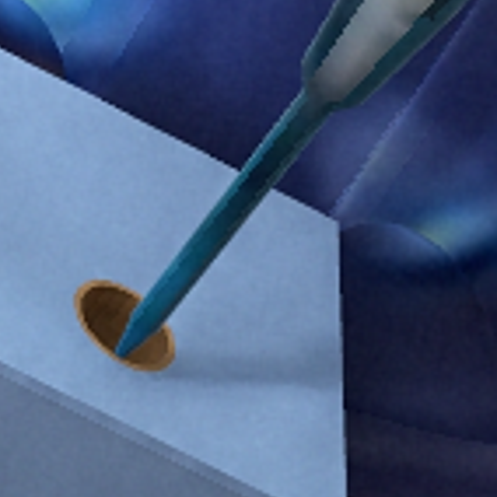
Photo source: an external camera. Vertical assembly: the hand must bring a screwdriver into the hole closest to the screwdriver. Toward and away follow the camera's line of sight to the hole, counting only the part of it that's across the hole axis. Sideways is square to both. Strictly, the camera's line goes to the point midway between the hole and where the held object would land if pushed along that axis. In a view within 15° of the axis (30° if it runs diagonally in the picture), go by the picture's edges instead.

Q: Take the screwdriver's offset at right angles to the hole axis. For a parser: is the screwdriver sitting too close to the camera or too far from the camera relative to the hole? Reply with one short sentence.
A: It is too close to the camera.
